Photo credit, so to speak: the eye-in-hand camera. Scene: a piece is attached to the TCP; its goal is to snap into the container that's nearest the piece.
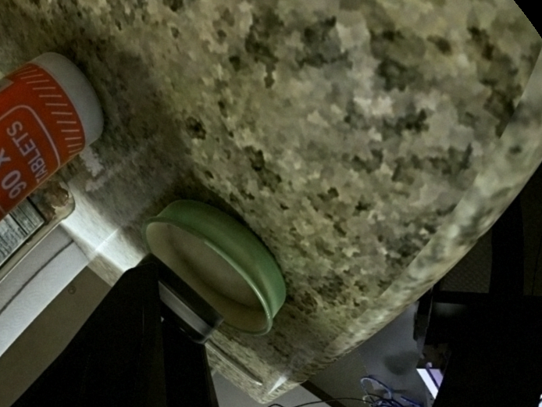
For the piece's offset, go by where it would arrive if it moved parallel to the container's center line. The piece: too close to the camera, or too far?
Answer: Too close

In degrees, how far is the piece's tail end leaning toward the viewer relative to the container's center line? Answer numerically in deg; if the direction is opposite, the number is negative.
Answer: -15.6

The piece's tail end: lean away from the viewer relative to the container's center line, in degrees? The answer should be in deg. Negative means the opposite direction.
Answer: +15.6

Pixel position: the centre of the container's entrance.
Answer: [201, 282]

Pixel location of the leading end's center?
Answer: [187, 284]

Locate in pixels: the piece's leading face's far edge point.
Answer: [187, 286]

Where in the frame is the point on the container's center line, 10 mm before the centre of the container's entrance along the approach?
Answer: [186, 298]

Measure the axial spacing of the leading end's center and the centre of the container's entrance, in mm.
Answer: 8.9 mm

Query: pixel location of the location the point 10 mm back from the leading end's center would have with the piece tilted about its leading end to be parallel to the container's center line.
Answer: [170, 303]

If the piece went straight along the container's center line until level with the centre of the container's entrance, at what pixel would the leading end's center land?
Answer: [201, 269]

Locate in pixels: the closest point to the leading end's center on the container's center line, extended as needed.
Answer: [188, 297]

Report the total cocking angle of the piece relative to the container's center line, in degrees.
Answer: 15.6 degrees
